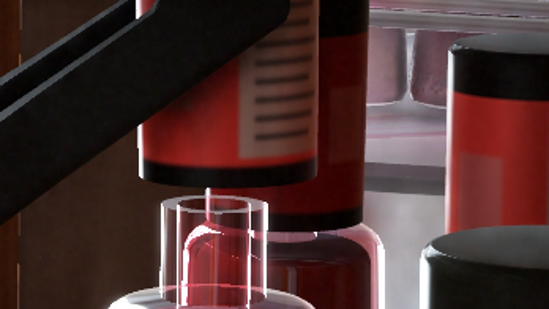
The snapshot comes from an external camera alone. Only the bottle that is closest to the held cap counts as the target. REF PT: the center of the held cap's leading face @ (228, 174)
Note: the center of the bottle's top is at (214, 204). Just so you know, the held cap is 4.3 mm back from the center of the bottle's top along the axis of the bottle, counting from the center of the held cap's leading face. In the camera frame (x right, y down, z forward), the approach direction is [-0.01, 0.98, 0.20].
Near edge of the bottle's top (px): (214, 213)
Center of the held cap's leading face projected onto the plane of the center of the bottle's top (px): (227, 209)
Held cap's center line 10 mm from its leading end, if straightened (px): (229, 92)

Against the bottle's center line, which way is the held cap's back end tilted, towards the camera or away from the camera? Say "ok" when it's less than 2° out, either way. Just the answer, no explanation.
ok

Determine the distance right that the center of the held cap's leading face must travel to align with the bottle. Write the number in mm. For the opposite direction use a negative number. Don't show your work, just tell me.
-1.6

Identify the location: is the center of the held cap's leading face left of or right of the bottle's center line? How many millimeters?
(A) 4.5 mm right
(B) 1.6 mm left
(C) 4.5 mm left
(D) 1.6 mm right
D

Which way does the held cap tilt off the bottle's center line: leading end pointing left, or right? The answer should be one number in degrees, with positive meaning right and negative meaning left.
1
